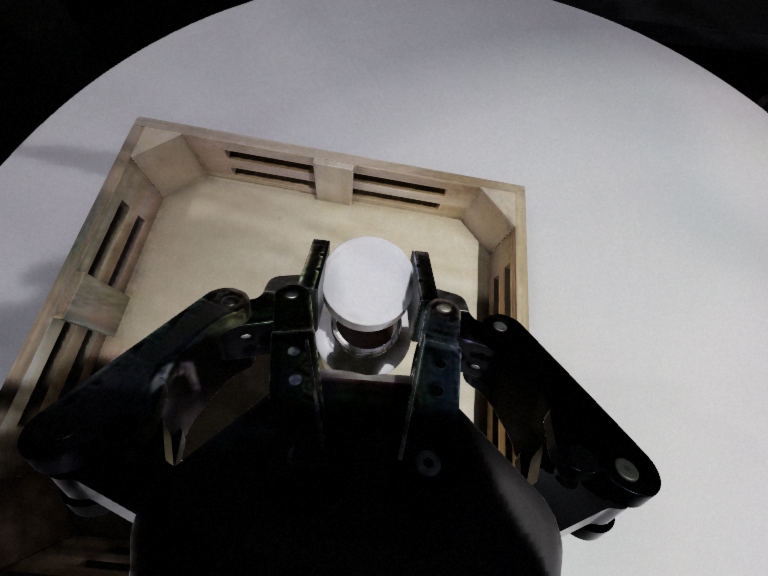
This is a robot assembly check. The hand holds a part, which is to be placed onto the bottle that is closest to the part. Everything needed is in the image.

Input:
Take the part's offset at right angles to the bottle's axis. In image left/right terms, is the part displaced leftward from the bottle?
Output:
Yes
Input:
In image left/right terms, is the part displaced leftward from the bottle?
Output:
Yes
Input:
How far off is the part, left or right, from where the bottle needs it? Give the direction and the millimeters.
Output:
3.2 mm left
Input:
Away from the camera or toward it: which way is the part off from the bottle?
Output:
away
